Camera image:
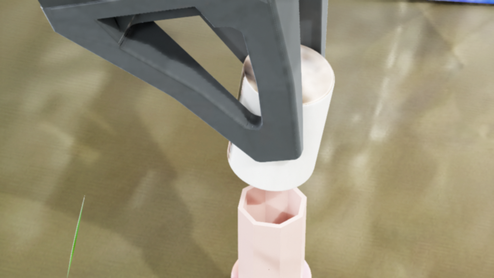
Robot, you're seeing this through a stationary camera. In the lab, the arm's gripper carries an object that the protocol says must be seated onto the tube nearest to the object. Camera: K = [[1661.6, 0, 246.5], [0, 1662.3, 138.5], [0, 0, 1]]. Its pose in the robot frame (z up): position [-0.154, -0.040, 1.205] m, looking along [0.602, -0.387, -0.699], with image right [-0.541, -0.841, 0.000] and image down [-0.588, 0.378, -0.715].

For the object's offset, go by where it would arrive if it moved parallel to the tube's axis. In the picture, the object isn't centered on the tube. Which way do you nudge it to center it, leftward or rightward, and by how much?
Rightward, 1 mm

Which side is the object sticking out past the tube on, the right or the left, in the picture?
left

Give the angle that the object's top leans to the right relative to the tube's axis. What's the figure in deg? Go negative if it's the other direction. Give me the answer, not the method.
7.7

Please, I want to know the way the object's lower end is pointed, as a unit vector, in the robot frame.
[0.10, 0.10, -0.99]

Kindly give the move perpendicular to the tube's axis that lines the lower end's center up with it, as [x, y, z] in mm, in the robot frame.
[-5.1, 2.6, 0.0]

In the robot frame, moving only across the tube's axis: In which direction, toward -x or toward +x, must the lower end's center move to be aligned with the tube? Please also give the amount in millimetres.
-x, 5 mm

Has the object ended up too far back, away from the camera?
Yes

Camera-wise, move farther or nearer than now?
Nearer
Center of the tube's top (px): (272, 202)
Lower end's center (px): (270, 159)
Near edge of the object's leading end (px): (270, 192)
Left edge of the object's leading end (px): (226, 154)
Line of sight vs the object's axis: 44.0°
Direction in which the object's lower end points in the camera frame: [-0.13, 0.69, 0.71]
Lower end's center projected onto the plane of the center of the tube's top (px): (270, 188)
